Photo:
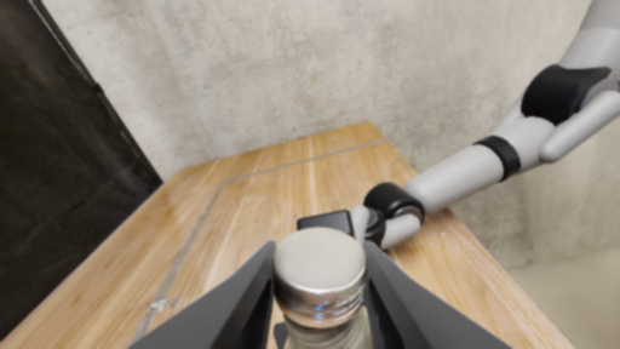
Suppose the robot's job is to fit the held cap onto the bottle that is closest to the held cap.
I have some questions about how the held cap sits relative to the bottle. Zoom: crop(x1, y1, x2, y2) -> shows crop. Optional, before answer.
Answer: crop(260, 179, 430, 349)
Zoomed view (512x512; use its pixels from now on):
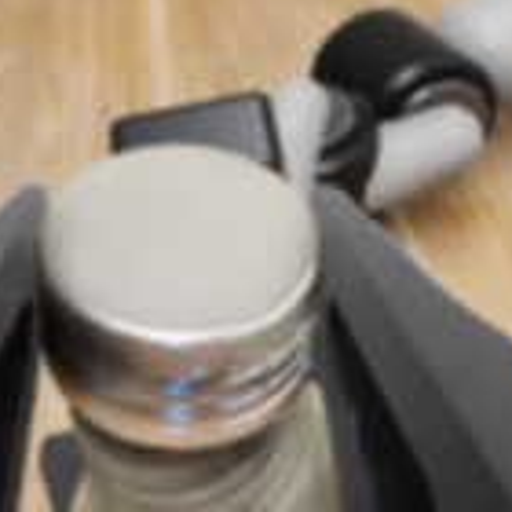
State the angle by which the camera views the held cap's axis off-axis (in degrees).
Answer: 42 degrees
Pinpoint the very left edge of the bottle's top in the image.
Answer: [63, 392]
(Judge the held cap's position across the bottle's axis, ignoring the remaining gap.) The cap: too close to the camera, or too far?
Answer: Too close
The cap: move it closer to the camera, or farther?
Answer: Farther
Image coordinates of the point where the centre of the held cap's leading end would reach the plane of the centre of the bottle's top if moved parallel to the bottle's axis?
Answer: [194, 367]
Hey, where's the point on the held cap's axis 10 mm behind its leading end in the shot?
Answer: [178, 265]
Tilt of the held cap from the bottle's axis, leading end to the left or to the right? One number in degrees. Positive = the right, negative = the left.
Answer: -14
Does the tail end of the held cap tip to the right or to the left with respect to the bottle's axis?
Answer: Right
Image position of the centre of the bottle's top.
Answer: [168, 349]
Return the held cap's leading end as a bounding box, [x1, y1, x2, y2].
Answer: [40, 224, 316, 448]
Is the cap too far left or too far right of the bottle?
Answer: right
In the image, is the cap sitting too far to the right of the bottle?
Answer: Yes
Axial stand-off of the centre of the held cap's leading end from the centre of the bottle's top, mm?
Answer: 10 mm
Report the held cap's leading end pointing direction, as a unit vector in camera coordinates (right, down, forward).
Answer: [0.01, 0.90, 0.43]
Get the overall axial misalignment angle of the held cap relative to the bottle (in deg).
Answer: 14 degrees
